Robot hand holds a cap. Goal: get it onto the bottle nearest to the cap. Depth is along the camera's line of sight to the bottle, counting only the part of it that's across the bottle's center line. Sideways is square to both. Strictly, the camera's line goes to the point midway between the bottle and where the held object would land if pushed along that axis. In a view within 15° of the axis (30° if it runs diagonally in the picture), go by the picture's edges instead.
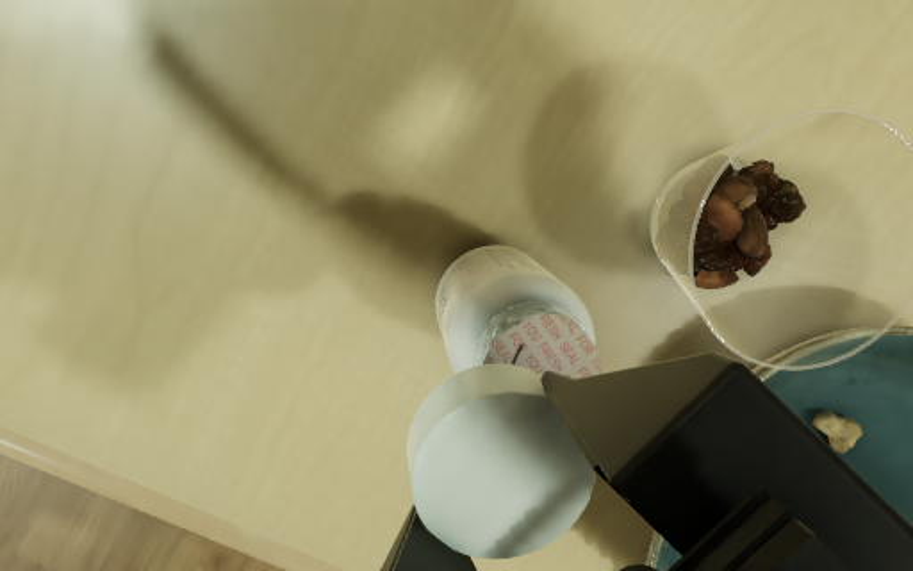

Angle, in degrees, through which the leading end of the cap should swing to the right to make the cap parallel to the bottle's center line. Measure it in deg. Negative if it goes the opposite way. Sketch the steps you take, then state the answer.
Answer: Leading end at (492, 442)
10 mm back along its center line: (499, 463)
If it were straight, that would be at (499, 463)
The difference has a component of 0.1 px to the right
At about 4.11 px/mm, that's 0.1 / 4.11 = 0.0 mm
Its tail end leans asin(0.0 / 10) = 0° that way
Final answer: 0
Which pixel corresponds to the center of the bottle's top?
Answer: (544, 375)
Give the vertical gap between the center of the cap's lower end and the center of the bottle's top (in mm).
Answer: 22.7
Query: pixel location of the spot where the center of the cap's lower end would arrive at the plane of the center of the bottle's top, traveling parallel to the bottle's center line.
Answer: (479, 405)
